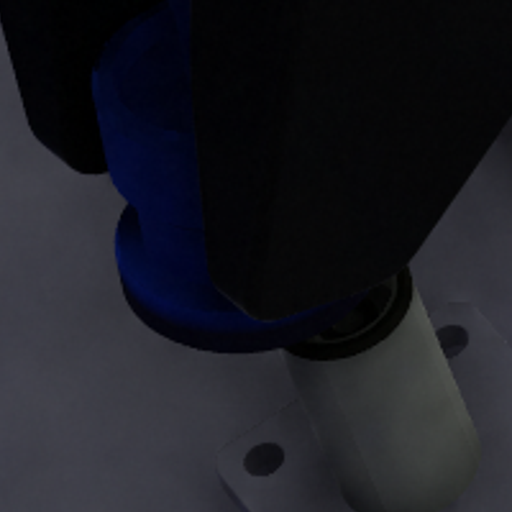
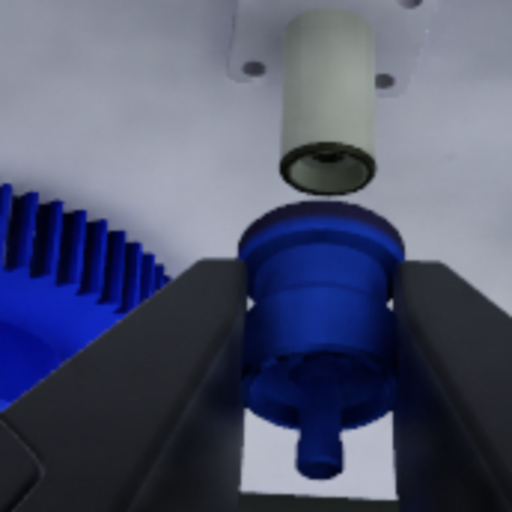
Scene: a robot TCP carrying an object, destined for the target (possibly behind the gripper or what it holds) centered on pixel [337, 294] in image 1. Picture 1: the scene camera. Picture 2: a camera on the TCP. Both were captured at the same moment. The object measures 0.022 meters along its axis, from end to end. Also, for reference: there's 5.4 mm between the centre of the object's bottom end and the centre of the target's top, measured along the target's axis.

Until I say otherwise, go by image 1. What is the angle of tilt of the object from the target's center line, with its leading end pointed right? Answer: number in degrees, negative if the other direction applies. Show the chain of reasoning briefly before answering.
Leading end at (253, 269)
10 mm back along its center line: (227, 134)
If it were straight, that would be at (202, 152)
The difference has a component of 30.2 px right
At about 18.53 px/mm, that's 30.2 / 18.53 = 1.6 mm
Its rear end leans asin(1.6 / 10) = 9° that way, so its leading end points left
=> -9
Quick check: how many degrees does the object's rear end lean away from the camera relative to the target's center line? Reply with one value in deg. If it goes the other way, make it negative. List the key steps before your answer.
If it were straight, the object would be seen about 44° from end-on
It's seen about 48° from end-on
Its rear end leans 48 - 44 = 4° farther from the camera, so its leading end points closer to the camera
=> 4
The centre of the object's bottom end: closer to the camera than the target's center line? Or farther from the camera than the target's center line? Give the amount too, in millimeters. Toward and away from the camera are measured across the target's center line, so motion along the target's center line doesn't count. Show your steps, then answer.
Image 1: leading end at (253, 269), target at (337, 294)
Image 2: leading end at (321, 247), target at (327, 173)
Let g be the gap along the axis, d the offset away from image 1's camera, and s the offset to the right in image 1
s ≈ -3.7 mm
In image 1 it looks 3.1 mm out along the axis: 0.69 g + 0.73 d = 3.1
In image 2 it looks 6.5 mm out along the axis: 0.85 g - 0.19 d - 0.49 s = 6.5
Solving: g = 5.3 mm, d = -0.8 mm
=> Closer, 0.8 mm
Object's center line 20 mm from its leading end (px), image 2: (319, 445)
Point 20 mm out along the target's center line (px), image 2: (327, 385)
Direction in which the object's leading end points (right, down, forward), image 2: [0.02, -0.79, 0.61]
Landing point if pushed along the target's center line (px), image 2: (321, 195)
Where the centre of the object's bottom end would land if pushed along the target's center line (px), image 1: (279, 330)
